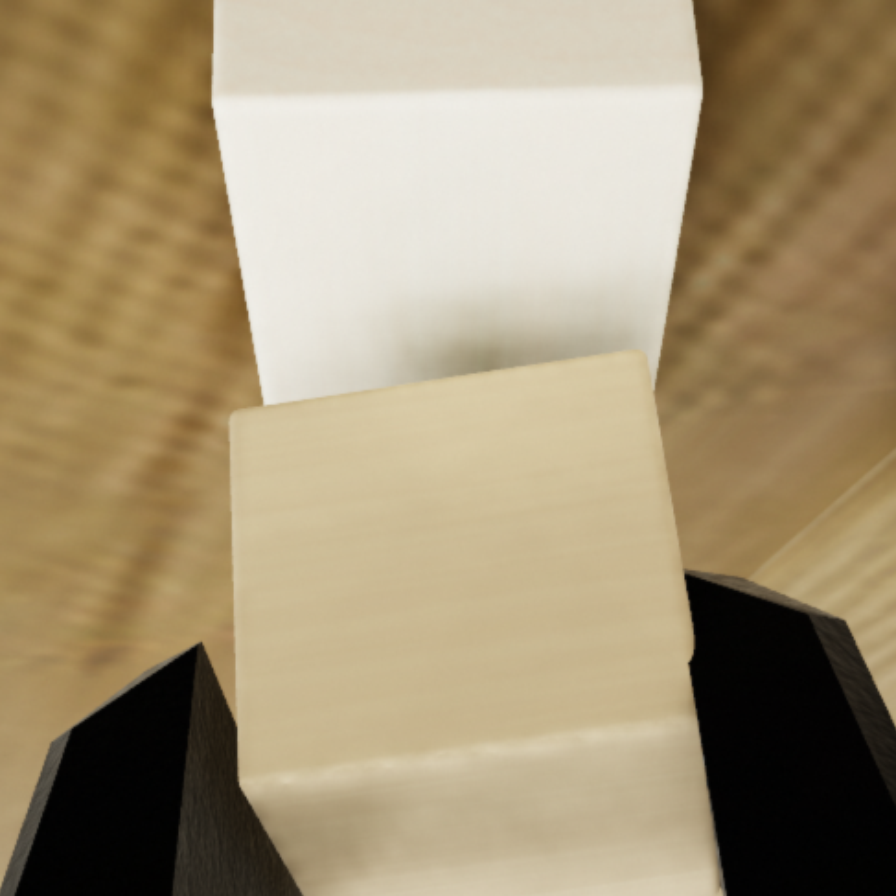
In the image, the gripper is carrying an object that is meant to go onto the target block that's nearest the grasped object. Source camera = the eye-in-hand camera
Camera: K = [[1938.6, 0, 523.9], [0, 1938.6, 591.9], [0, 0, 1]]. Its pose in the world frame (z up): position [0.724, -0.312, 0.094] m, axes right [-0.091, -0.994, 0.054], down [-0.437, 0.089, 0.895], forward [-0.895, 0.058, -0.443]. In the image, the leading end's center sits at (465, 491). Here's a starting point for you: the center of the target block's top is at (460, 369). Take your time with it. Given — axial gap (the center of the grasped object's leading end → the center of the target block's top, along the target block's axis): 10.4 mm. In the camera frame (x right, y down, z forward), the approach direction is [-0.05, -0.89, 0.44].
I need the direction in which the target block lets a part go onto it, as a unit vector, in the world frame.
[0.00, 0.00, -1.00]

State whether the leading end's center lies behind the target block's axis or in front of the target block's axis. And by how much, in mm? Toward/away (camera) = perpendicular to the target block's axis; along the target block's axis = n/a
0 mm

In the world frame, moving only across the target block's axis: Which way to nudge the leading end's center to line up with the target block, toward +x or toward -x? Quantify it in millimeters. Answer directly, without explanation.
0 mm

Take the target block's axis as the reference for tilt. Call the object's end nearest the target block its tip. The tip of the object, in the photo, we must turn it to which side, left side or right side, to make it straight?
right

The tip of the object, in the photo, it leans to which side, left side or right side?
left

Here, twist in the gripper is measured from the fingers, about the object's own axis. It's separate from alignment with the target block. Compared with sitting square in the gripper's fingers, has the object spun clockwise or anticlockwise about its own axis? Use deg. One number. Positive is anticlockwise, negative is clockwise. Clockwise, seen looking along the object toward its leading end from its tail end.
-1

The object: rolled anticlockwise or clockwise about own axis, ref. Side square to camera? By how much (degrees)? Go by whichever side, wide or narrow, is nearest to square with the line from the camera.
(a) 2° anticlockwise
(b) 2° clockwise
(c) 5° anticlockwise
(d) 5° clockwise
c

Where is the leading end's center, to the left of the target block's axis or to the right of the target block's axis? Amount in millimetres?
0 mm

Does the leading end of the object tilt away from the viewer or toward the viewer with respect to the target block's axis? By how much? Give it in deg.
away, 5°

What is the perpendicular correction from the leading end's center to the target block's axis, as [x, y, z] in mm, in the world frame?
[0.0, -0.1, 0.0]

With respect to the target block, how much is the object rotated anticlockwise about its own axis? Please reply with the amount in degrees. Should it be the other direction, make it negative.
+8

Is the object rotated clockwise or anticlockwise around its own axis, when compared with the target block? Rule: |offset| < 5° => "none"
anticlockwise
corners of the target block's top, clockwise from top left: (207, 102), (707, 90), (631, 550), (288, 562)
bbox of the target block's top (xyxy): [207, 90, 707, 562]
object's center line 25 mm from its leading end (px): (496, 806)
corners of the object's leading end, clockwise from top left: (226, 406), (645, 342), (667, 563), (314, 614)
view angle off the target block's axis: 57°
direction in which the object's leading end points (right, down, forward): [-0.10, -0.85, 0.51]
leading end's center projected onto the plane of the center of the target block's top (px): (459, 369)
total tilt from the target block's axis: 5°
